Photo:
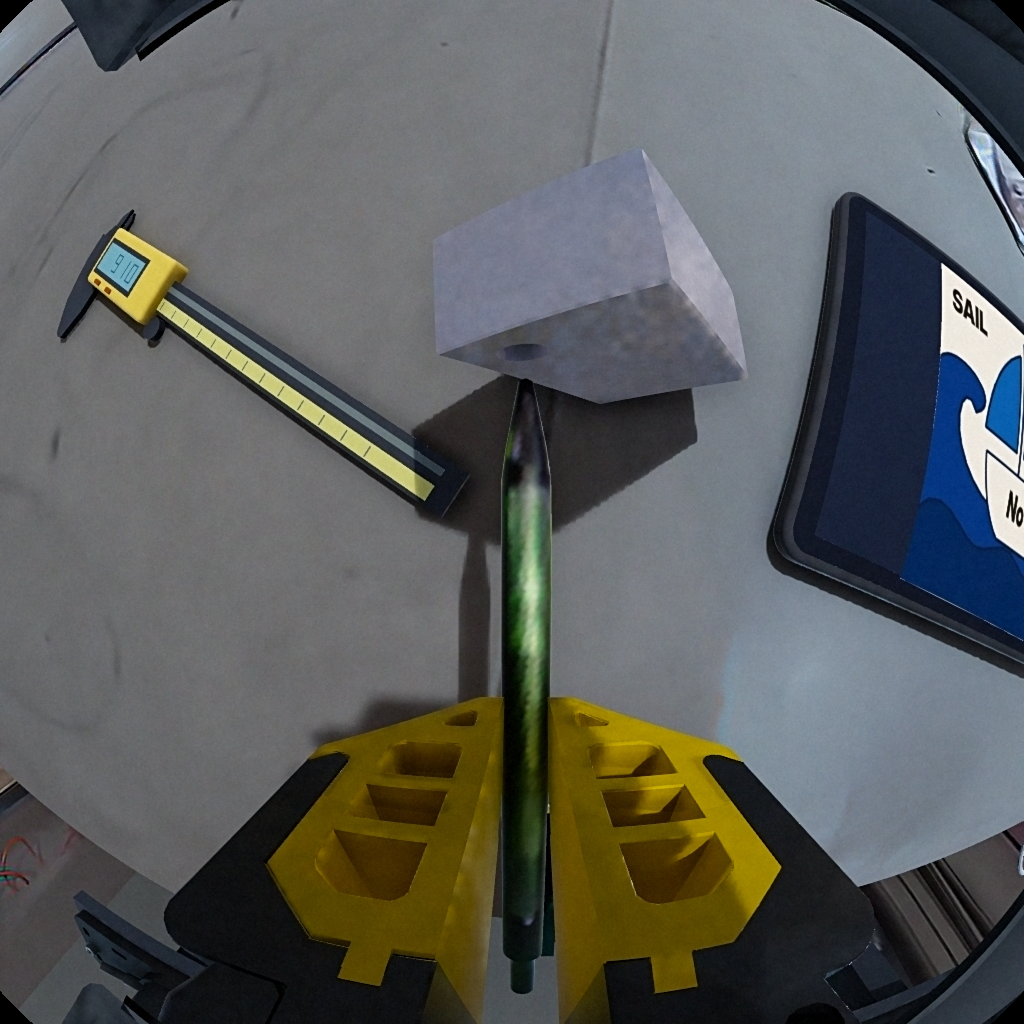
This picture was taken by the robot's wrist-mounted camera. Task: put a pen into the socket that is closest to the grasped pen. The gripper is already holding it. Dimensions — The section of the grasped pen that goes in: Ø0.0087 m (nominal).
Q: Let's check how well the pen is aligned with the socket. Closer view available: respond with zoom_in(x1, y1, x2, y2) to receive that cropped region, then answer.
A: zoom_in(390, 250, 650, 510)
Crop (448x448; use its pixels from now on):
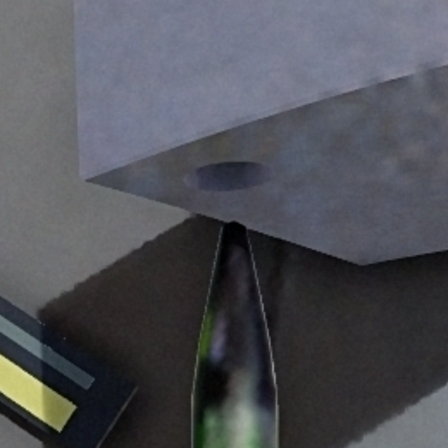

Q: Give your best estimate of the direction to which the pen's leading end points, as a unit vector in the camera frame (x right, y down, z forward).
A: [0.00, -0.99, 0.10]

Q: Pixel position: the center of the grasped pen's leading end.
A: [233, 219]

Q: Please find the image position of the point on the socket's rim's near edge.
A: [227, 161]

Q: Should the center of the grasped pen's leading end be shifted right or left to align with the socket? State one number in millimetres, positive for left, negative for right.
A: 0.1

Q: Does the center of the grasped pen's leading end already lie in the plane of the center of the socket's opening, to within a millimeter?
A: no

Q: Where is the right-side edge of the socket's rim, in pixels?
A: [275, 173]

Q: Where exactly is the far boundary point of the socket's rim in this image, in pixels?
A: [230, 190]

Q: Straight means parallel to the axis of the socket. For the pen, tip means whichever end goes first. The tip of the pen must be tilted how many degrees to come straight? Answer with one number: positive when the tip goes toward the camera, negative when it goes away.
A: +6°

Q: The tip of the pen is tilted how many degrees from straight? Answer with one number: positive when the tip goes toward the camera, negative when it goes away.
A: -6°

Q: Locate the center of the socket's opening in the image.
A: [229, 177]

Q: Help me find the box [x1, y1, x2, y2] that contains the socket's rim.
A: [182, 161, 275, 191]

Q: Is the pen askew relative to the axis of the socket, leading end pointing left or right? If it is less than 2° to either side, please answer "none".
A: right

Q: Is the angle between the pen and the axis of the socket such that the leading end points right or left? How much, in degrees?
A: 4° right

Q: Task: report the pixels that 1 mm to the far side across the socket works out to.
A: 2.7

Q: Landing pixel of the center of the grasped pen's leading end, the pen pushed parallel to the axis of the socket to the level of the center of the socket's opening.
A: [230, 177]
